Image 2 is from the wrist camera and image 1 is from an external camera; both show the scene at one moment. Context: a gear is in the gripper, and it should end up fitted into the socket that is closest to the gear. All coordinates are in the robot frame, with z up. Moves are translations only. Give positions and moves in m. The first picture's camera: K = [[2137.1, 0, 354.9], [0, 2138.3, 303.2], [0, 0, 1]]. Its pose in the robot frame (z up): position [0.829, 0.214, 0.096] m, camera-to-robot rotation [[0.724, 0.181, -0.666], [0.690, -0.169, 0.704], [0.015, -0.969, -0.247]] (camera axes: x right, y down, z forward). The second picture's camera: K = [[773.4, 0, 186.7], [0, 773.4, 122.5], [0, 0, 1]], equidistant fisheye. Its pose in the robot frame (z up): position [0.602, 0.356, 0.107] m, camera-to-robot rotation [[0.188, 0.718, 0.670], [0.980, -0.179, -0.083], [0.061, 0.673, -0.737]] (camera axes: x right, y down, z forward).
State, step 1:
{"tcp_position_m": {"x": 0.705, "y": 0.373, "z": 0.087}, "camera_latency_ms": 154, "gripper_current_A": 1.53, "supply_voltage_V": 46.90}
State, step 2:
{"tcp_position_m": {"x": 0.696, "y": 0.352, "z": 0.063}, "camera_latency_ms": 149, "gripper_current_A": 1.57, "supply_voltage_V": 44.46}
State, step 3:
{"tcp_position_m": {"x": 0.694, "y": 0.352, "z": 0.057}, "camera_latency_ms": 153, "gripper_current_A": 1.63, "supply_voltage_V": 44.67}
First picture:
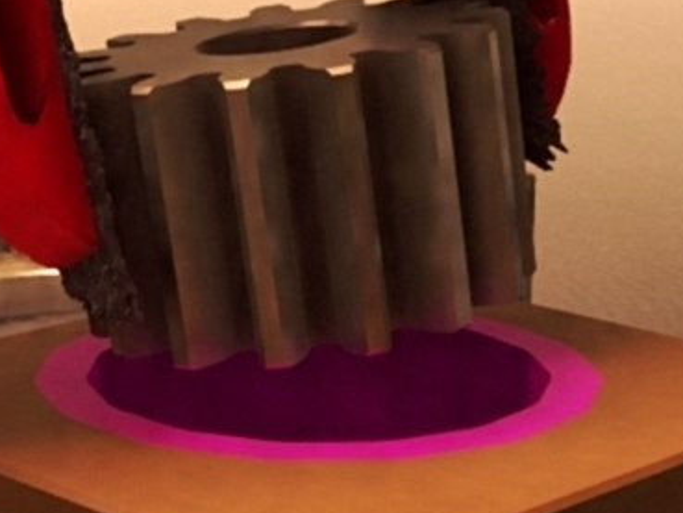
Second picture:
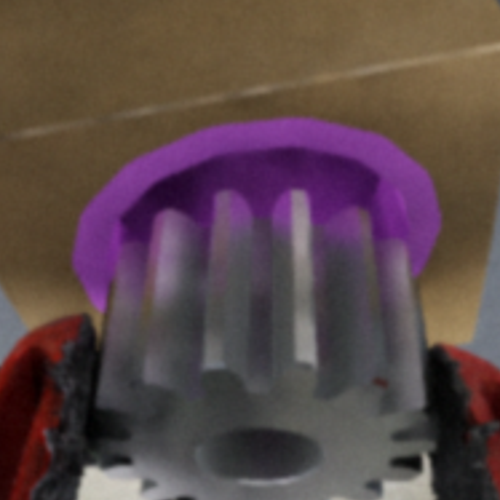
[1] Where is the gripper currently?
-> {"x": 0.694, "y": 0.352, "z": 0.057}
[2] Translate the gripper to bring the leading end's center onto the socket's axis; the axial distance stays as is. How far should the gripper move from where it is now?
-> {"x": 0.001, "y": 0.000, "z": 0.000}
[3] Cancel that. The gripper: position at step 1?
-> {"x": 0.705, "y": 0.373, "z": 0.087}
